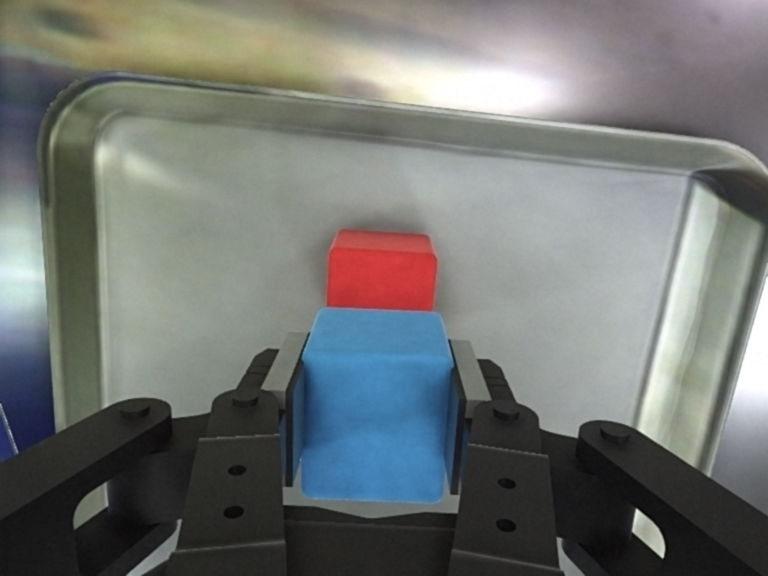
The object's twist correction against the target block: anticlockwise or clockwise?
The twist correction is clockwise.
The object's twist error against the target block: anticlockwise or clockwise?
The twist error is anticlockwise.
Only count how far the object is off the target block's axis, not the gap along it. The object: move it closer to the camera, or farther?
Closer
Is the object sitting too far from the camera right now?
Yes
